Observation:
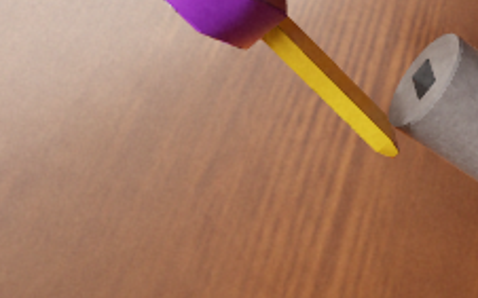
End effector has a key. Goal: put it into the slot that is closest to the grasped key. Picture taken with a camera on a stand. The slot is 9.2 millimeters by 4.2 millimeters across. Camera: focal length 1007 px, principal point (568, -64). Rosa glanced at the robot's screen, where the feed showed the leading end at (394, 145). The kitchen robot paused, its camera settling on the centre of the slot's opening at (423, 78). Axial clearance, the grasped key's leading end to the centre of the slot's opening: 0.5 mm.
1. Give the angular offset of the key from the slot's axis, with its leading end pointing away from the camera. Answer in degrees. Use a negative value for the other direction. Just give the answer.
+4

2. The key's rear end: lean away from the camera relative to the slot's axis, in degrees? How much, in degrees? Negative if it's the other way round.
-4

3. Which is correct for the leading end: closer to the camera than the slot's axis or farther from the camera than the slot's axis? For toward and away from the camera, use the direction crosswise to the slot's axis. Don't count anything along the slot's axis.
closer

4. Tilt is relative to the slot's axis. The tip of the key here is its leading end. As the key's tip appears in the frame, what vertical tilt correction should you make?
Tip tilted up

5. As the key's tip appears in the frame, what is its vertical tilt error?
Tip tilted down

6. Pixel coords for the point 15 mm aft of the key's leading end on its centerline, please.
(327, 78)

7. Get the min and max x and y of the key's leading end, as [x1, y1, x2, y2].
[386, 130, 402, 161]

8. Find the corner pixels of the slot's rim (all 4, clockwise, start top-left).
(428, 57), (436, 81), (418, 101), (411, 76)

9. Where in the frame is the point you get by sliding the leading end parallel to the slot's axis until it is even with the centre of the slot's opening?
(396, 147)

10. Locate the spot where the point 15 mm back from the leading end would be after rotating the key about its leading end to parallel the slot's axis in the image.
(312, 92)

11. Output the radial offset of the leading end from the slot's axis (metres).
0.0126
